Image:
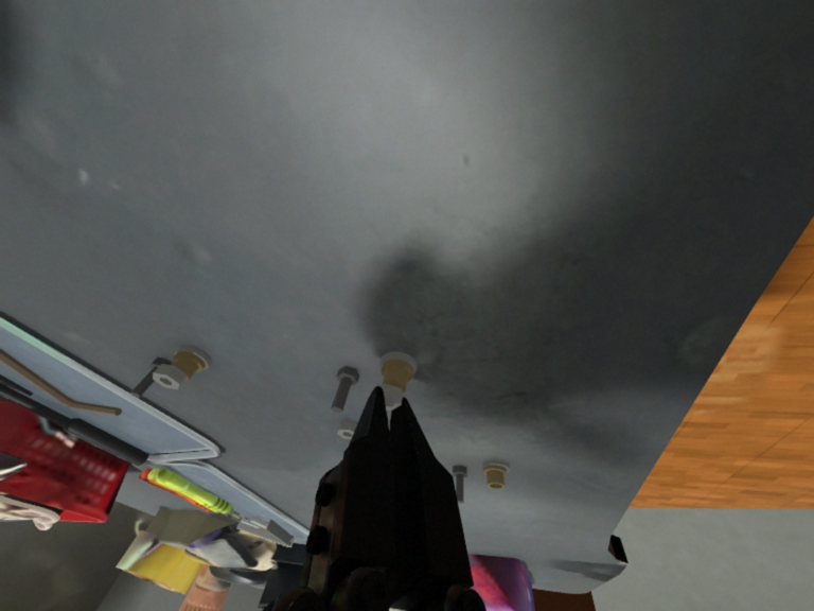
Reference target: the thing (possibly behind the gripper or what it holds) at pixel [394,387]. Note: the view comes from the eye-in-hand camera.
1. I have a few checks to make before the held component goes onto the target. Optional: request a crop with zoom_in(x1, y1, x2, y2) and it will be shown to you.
zoom_in(350, 330, 460, 440)
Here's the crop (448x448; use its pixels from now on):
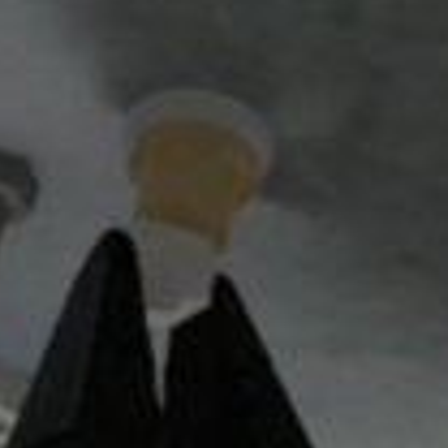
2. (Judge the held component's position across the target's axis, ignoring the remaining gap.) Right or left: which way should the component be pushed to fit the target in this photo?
It should be pushed to the right.
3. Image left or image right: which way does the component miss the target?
Image left
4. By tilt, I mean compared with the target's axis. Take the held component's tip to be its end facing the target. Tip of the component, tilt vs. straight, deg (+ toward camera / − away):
6°
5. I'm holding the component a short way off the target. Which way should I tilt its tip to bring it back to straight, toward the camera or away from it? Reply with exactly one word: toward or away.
away
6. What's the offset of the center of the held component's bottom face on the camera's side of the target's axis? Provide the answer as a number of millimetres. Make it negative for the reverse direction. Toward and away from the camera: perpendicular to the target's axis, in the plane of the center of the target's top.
+0.1
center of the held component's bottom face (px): (160, 251)
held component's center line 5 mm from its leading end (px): (151, 299)
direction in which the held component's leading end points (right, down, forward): [0.14, -0.72, 0.68]
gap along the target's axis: 2.5 mm
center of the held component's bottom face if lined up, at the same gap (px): (176, 255)
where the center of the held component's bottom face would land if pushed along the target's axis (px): (165, 230)
